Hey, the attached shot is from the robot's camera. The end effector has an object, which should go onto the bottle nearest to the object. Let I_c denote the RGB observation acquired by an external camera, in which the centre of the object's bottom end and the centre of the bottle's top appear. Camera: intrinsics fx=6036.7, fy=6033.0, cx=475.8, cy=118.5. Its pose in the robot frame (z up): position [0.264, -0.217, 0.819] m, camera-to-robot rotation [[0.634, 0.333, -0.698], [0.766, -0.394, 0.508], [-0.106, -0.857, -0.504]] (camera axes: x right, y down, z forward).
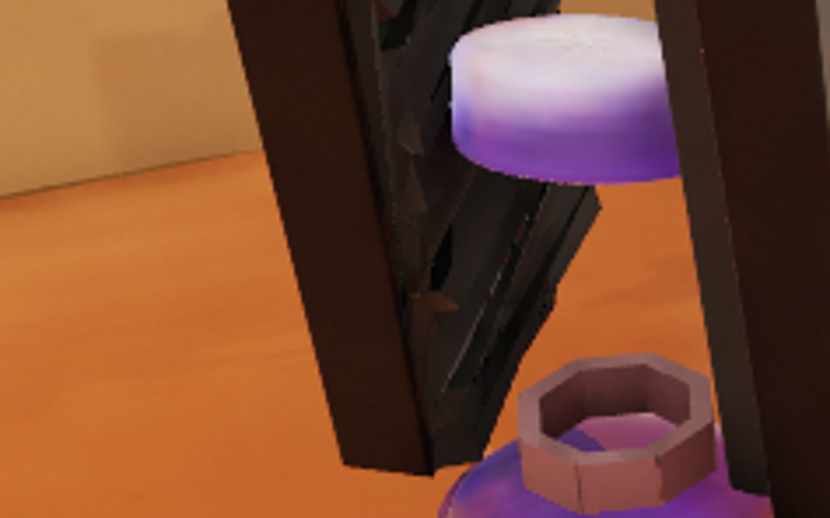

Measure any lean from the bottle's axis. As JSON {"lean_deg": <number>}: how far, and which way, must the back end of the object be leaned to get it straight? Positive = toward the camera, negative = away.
{"lean_deg": 13}
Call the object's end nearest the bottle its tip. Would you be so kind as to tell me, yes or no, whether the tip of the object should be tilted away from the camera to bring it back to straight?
Yes
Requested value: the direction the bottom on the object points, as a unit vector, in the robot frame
[0.12, -0.22, -0.97]
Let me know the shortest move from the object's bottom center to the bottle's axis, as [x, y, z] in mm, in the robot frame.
[2.7, -2.2, 0.0]
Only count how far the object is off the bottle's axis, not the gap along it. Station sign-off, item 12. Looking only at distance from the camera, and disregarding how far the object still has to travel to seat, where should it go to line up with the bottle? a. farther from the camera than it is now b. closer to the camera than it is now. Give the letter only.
b
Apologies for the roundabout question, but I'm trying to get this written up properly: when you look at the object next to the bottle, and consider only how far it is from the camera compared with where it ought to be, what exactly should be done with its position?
Move it closer to the camera
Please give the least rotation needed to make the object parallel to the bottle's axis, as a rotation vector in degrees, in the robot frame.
[13, 7, 0]
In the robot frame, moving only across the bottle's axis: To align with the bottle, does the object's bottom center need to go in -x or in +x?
+x
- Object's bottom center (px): (588, 151)
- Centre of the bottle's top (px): (614, 408)
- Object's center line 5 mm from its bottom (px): (588, 77)
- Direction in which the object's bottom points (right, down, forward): [0.01, 0.96, 0.29]
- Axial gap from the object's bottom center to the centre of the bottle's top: 0.0175 m
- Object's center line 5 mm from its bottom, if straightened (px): (580, 84)
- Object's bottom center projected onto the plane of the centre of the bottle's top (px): (613, 378)
